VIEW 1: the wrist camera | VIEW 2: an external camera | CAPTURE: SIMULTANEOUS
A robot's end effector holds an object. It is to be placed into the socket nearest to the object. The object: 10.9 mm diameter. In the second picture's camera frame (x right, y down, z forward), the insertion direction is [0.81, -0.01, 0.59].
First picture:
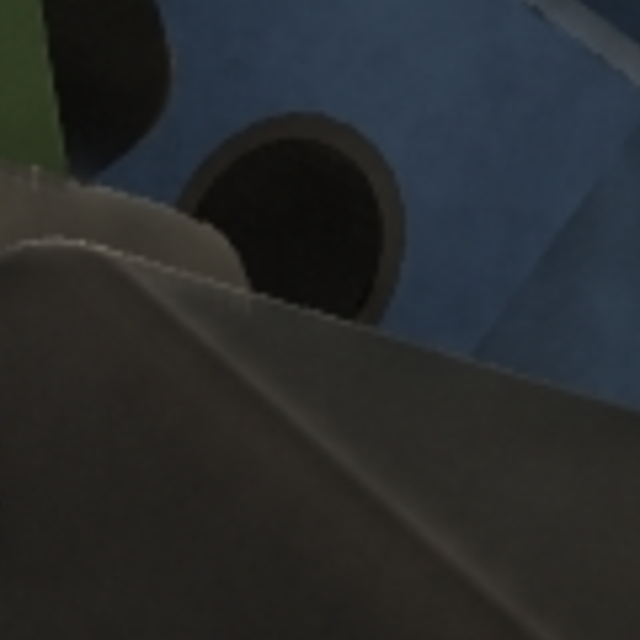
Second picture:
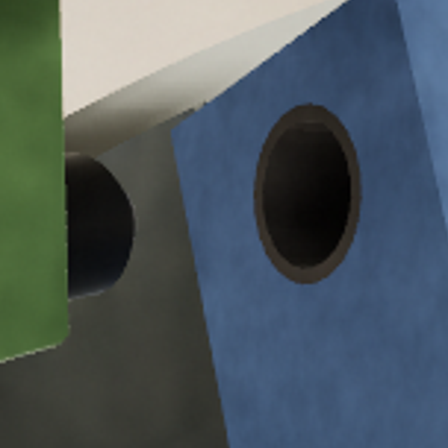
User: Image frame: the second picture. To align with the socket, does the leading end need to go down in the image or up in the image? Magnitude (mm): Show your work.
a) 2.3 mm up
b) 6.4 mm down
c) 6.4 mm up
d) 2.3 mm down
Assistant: Leading end at [108, 218], socket at [305, 194]
Gap along the axis ≈ 16.3 mm
Pushed straight in, it lands at [280, 221]
Its miss has a component of 28.2 px down in the image
Scale that way ≈ 12.19 px/mm
Offset = 28.2 / 12.19 = 2.3 mm
Answer: a

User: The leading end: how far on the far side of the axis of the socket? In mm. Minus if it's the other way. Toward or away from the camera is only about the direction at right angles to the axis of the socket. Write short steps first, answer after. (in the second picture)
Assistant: The second picture: leading end at [108, 218], socket at [305, 194]
The first picture: leading end at [134, 88], socket at [280, 251]
Let g be the gap along the axis, d the offset away from the second picture's camera, and s the offset downward in the second picture
s ≈ 2.3 mm
In the second picture it looks 15.2 mm out along the axis: 0.81 g + 0.59 d - 0.01 s = 15.2
In the first picture it looks 9.4 mm out along the axis: 0.58 g - 0.46 d + 0.67 s = 9.4
Solving: g = 16.3 mm, d = 3.4 mm
Answer: 3.4

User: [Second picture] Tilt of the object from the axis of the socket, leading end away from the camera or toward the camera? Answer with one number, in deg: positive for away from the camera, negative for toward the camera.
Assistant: 14

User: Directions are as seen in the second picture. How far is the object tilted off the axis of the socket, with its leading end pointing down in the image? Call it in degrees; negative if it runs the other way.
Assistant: -8
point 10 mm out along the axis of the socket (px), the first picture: [171, 201]
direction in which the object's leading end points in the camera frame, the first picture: [0.80, 0.26, 0.55]
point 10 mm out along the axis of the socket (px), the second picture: [201, 191]
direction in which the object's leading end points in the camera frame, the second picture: [0.64, -0.17, 0.75]
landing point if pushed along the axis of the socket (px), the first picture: [314, 177]

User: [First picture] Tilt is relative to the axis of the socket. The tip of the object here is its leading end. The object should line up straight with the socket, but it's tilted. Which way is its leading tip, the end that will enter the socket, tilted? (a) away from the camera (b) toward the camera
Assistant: b
